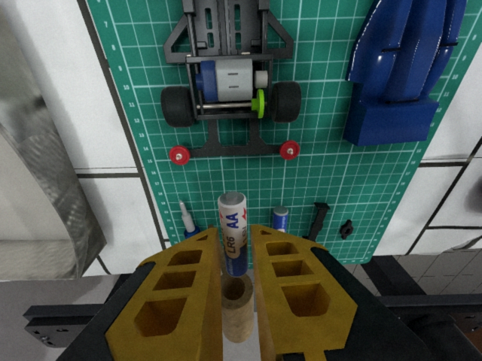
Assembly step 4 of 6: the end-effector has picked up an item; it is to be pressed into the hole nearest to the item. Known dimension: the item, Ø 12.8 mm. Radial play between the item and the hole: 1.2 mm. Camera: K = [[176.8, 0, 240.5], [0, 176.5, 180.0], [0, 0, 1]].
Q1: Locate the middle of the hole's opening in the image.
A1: (233, 287)
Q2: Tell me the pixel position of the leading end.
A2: (237, 268)
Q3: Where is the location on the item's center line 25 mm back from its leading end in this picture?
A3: (234, 237)
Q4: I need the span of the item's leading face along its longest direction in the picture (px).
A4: 22
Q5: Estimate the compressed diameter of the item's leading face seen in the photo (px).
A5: 20
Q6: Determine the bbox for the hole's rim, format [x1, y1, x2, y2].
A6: [222, 276, 245, 300]
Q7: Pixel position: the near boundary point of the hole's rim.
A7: (234, 300)
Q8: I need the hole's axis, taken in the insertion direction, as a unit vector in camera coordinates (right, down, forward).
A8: [0.05, 0.87, 0.50]
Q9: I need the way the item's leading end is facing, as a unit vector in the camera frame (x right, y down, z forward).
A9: [0.04, 0.87, 0.48]
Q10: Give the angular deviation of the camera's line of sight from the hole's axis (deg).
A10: 29
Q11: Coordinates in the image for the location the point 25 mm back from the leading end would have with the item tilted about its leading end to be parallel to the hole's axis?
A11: (234, 237)
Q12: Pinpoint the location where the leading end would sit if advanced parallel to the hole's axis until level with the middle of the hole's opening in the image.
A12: (239, 290)
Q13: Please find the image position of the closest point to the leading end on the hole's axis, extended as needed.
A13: (230, 265)
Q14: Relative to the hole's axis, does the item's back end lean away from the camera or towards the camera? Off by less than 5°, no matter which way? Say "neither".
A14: neither
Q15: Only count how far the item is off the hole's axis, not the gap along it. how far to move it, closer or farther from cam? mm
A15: farther, 2.1 mm
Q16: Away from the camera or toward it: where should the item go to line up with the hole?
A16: Away from it
